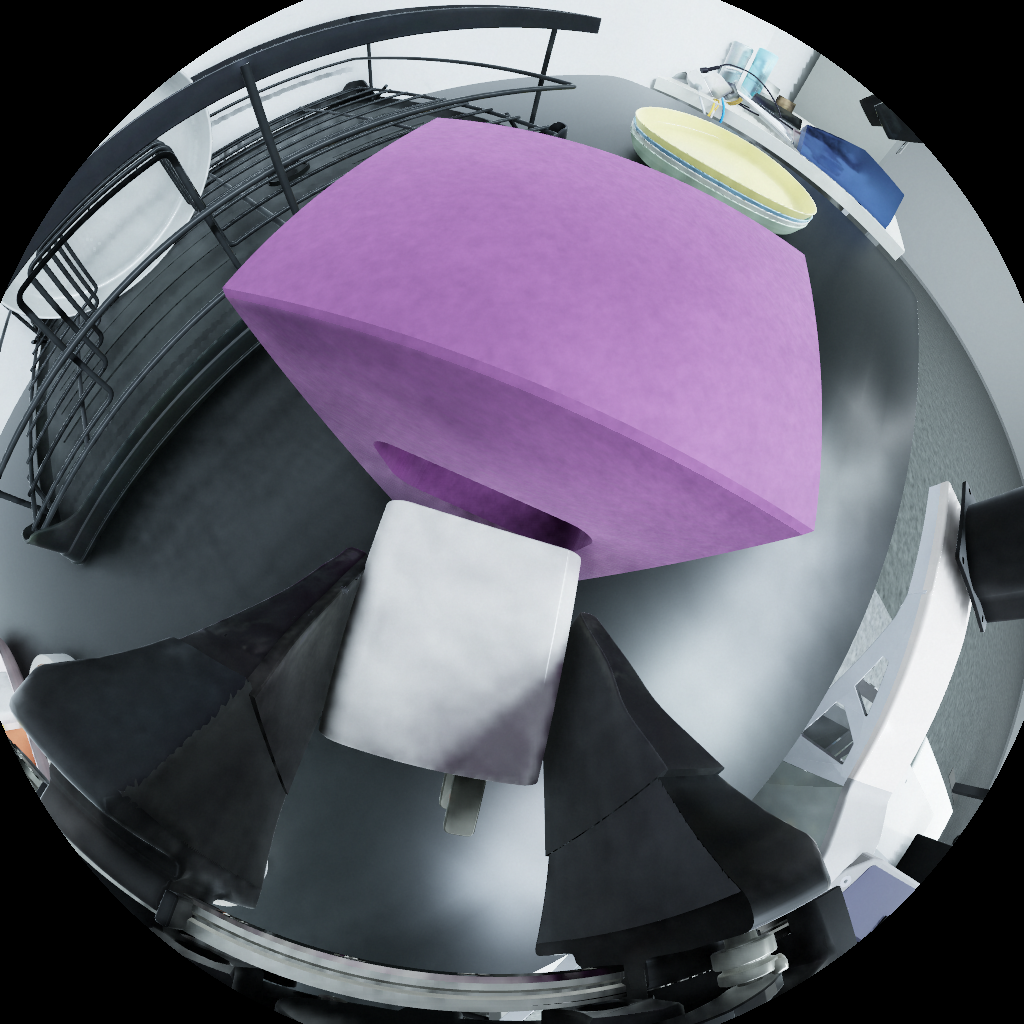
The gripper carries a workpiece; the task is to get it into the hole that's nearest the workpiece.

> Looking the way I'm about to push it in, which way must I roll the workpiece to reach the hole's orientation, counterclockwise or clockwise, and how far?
Counterclockwise, 5°.

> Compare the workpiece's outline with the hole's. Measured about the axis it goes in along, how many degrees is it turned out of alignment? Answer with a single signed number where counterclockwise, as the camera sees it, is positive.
-5 degrees

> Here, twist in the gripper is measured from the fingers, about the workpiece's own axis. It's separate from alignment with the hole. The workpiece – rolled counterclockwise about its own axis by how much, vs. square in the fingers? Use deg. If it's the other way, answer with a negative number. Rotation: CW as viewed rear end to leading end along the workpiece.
0

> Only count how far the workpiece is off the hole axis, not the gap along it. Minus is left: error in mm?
4 mm

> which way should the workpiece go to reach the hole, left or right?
left

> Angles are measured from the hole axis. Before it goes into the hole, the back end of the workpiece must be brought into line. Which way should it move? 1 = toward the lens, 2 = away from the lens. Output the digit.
2

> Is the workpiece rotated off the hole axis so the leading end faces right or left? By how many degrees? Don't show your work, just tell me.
left, 9°

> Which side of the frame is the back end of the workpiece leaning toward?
Right

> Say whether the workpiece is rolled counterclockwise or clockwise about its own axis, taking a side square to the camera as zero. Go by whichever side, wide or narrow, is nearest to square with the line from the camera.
clockwise

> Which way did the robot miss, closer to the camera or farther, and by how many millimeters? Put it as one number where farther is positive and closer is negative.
+11 mm

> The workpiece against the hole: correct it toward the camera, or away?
toward the camera
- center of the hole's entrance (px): (479,503)
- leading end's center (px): (479,544)
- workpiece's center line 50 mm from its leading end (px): (426,752)
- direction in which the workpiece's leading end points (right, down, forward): [0.22, -0.88, 0.42]
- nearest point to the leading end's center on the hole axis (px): (466,531)
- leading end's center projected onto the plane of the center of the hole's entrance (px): (491,519)
